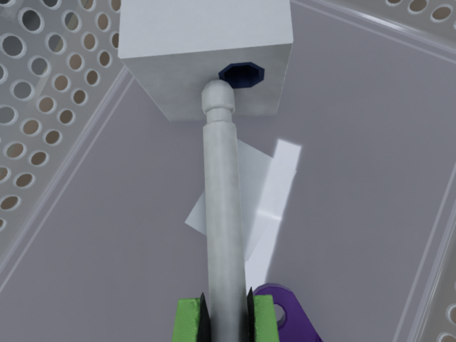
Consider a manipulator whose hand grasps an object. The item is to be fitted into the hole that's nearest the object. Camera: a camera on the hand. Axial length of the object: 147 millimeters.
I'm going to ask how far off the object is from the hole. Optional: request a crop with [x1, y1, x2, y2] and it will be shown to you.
[150, 50, 330, 230]
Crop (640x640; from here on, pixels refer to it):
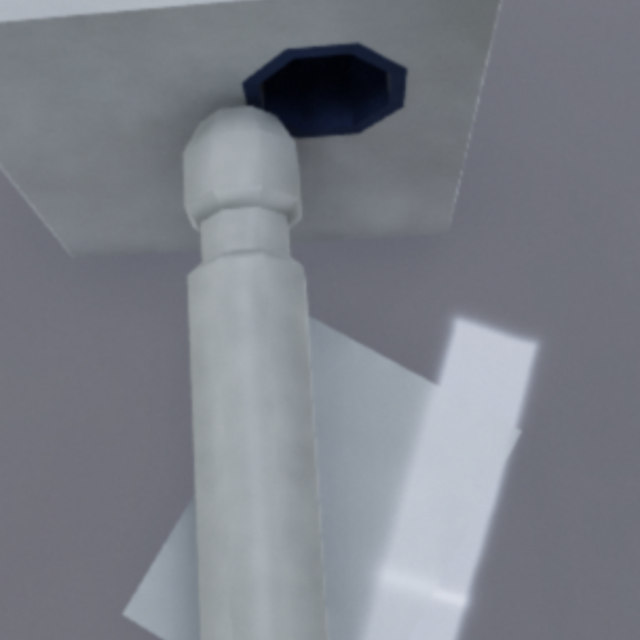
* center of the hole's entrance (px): [325, 94]
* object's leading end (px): [240, 125]
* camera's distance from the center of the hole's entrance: 10.3 cm
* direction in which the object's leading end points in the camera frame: [-0.05, -0.98, 0.19]
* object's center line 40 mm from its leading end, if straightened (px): [250, 488]
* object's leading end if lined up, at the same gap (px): [325, 109]
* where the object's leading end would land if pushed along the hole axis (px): [239, 111]
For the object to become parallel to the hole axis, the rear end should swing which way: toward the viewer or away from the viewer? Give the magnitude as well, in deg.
toward, 1 deg
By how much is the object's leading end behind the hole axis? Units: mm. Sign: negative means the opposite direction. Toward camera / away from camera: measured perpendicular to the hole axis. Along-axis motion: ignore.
2.4
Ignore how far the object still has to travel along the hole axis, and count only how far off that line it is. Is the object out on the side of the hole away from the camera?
Yes
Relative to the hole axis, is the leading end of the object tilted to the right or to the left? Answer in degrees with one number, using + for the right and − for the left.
-1
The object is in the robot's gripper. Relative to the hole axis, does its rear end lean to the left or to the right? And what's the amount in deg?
right, 1 deg
